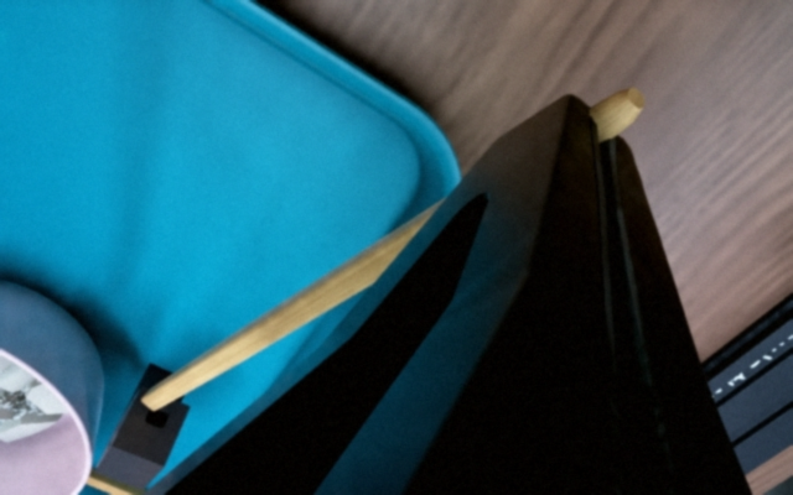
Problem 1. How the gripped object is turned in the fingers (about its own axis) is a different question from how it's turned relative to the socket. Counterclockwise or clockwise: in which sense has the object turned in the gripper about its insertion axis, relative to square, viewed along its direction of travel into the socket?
Clockwise
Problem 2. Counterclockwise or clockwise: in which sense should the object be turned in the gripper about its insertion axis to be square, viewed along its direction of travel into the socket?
Counterclockwise
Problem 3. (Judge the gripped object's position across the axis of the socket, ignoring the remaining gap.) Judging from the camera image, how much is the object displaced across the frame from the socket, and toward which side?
4 mm toward the left
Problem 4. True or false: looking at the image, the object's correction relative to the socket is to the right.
True
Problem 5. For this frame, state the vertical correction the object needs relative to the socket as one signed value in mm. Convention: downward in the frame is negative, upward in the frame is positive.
-5 mm
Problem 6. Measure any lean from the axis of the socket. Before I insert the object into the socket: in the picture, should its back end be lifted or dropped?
Lifted
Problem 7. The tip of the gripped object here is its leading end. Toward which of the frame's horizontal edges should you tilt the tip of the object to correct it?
Toward the bottom edge
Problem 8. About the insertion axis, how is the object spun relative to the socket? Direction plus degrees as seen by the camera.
CW 15°
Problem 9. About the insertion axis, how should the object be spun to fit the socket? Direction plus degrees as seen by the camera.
CCW 15°
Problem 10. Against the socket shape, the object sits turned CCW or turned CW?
CW
